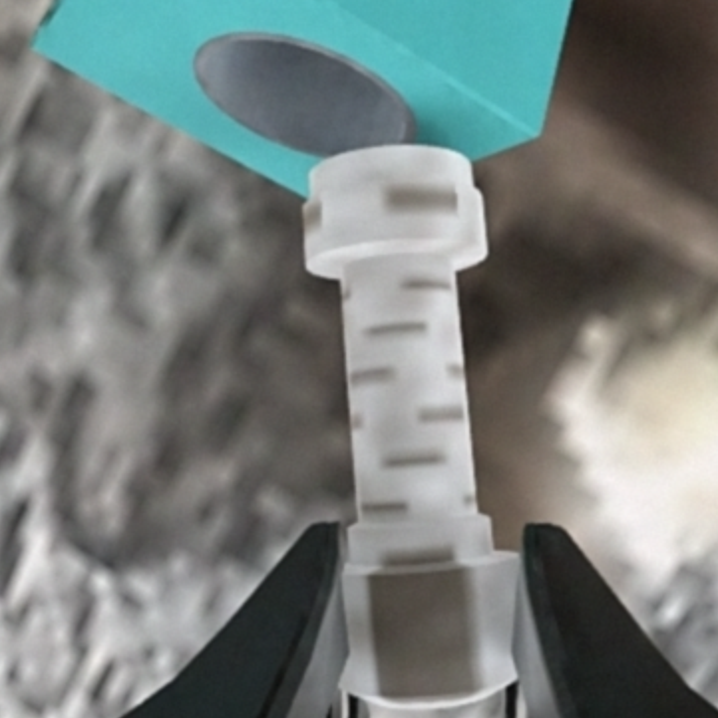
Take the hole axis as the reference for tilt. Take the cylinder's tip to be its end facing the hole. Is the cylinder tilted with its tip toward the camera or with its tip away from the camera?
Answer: It's tilted 4° with its tip toward the camera.
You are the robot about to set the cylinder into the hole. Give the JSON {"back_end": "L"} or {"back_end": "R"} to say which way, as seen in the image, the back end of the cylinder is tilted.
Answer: {"back_end": "R"}
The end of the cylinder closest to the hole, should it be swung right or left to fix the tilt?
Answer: It should be swung right.
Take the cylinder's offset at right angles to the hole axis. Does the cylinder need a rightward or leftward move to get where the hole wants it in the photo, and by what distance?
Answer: Leftward, 11 mm
